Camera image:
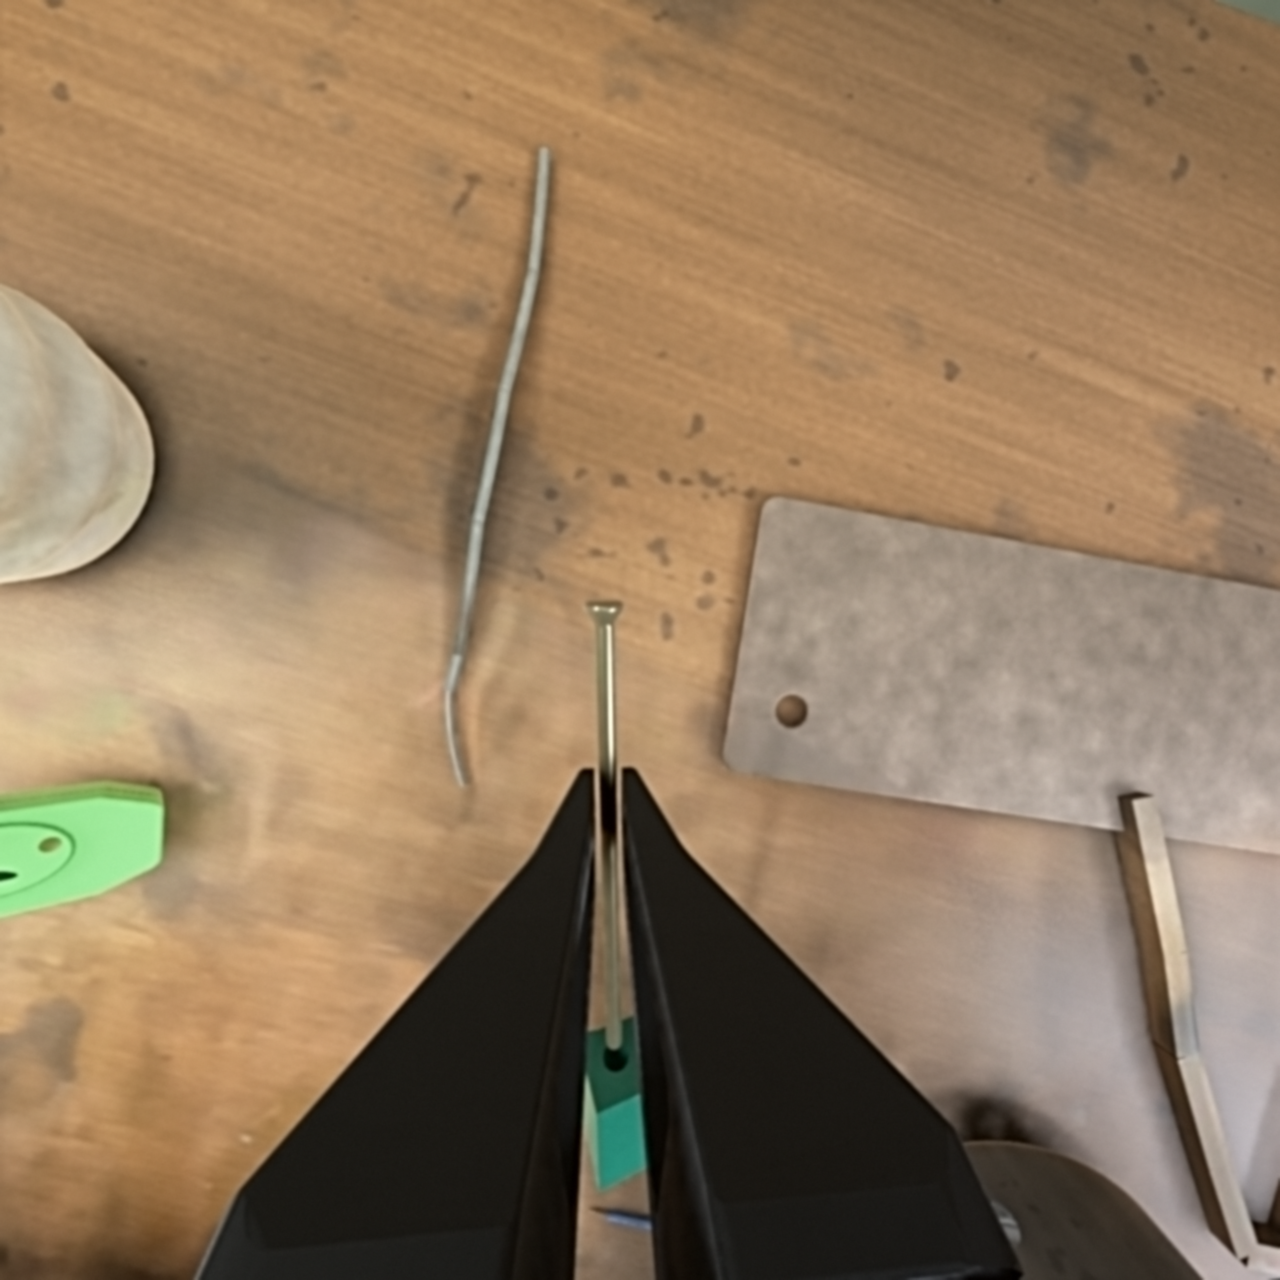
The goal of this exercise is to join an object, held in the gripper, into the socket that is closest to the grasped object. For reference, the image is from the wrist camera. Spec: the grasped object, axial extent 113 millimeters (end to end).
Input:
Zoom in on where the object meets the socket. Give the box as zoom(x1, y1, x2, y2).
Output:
zoom(550, 920, 740, 1110)
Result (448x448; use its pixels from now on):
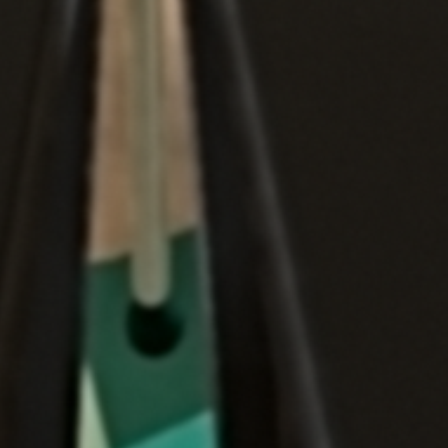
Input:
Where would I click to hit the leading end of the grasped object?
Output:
(151, 288)
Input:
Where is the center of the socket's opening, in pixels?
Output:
(155, 321)
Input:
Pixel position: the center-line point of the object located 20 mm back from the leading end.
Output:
(147, 139)
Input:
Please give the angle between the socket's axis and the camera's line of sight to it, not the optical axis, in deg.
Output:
33°
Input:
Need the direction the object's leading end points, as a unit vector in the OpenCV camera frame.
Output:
[0.01, 0.97, 0.23]
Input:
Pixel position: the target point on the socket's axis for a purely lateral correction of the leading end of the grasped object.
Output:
(154, 271)
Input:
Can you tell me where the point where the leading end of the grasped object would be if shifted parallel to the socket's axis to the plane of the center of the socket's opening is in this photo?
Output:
(152, 339)
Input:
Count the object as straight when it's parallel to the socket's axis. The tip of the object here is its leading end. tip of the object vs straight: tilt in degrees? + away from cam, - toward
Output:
-2°
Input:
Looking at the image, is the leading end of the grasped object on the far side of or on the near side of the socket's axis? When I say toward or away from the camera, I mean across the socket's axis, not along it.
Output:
near side
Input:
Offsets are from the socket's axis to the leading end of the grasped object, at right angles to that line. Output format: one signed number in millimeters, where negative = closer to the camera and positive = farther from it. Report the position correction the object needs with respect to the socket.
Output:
1.7
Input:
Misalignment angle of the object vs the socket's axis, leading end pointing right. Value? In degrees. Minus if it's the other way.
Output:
0
